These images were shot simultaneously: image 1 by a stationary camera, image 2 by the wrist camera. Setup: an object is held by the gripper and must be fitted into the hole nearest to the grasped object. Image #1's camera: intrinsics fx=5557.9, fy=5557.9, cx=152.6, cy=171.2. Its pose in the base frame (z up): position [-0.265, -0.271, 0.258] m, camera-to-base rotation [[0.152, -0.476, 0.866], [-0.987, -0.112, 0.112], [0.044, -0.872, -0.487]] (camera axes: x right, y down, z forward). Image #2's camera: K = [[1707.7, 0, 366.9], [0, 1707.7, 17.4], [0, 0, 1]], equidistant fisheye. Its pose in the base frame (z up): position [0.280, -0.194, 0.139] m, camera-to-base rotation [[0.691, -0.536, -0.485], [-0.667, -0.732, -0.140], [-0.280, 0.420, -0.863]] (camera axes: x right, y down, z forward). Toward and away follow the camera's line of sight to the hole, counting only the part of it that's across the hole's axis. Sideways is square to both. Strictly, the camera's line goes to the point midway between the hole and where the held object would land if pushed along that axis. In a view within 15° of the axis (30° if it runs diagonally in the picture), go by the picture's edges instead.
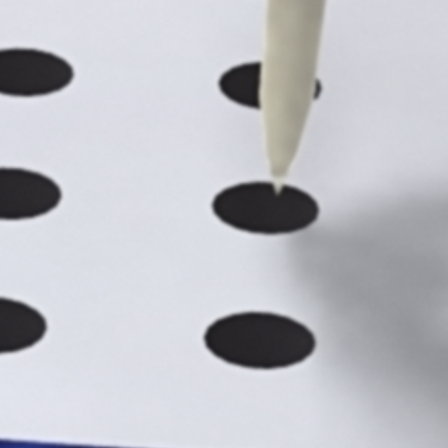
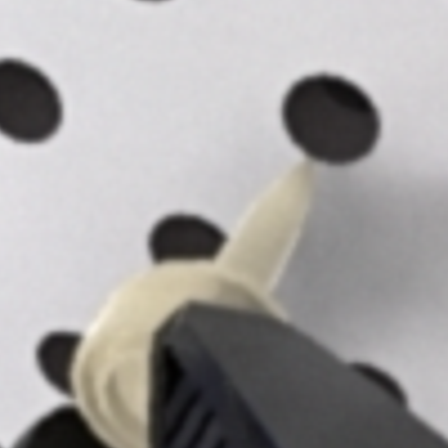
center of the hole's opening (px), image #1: [265, 208]
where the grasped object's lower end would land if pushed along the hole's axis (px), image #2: [322, 141]

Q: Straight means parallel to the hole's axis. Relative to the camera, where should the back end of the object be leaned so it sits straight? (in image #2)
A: Toward the camera

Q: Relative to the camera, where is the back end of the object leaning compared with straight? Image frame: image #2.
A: Away from the camera
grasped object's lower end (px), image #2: [313, 155]
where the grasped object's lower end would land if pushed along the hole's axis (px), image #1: [275, 221]

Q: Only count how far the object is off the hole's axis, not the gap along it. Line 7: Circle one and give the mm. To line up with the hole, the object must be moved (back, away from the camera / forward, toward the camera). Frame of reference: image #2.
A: Forward, toward the camera, 2.7 mm
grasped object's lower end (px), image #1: [277, 195]
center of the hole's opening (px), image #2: [330, 119]
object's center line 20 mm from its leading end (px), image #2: [242, 275]
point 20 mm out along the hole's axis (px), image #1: [277, 20]
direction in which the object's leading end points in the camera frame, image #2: [0.29, -0.47, 0.83]
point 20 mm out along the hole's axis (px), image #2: [263, 225]
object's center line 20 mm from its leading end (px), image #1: [294, 12]

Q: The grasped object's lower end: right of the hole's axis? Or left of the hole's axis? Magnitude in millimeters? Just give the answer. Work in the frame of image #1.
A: right, 1.0 mm

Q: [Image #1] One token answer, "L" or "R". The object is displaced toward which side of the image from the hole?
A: R
